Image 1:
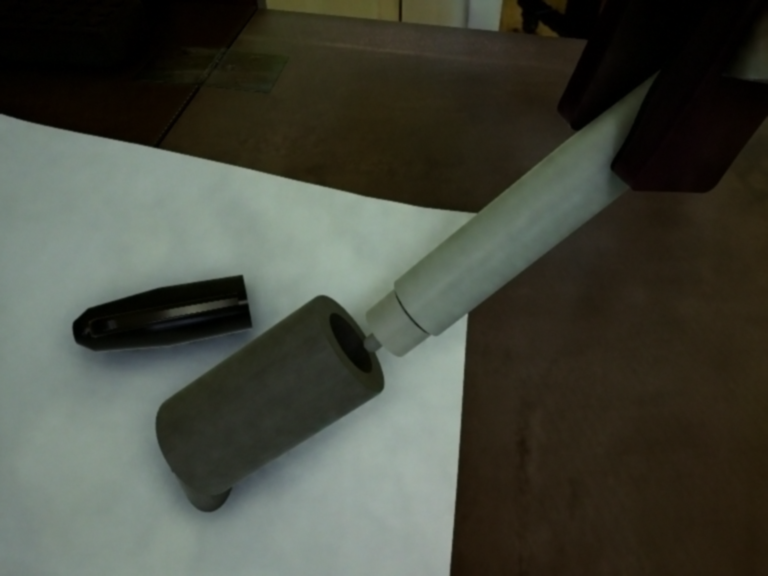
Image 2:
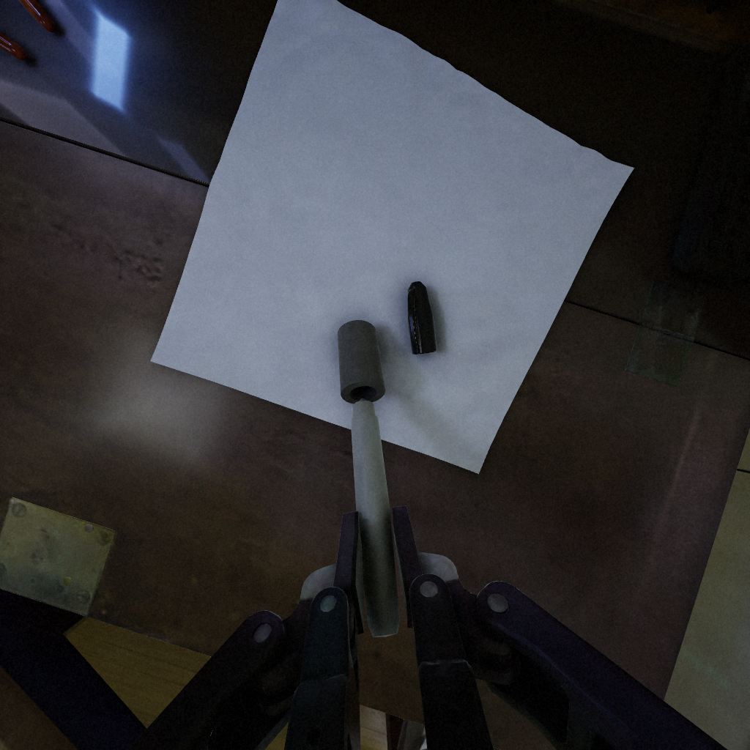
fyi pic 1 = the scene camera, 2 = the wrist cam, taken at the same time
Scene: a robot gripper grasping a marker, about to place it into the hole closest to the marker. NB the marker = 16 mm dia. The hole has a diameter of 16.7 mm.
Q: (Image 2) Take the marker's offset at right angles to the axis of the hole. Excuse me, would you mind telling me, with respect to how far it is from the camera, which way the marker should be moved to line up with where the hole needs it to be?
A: Nearer the camera
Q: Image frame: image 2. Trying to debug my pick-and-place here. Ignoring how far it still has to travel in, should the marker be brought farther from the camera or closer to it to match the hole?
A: Closer
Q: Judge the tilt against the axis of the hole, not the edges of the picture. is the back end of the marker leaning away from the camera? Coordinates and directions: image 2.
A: no
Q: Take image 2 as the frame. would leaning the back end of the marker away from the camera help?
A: yes
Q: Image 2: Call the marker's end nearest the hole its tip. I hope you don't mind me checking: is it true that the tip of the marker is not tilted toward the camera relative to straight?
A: Yes
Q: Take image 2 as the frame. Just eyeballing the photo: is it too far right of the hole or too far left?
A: It's too far left.
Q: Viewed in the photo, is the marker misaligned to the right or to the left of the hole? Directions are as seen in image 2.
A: Left
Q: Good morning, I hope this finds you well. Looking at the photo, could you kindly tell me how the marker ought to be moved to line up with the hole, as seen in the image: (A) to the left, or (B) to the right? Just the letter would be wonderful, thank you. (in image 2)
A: B
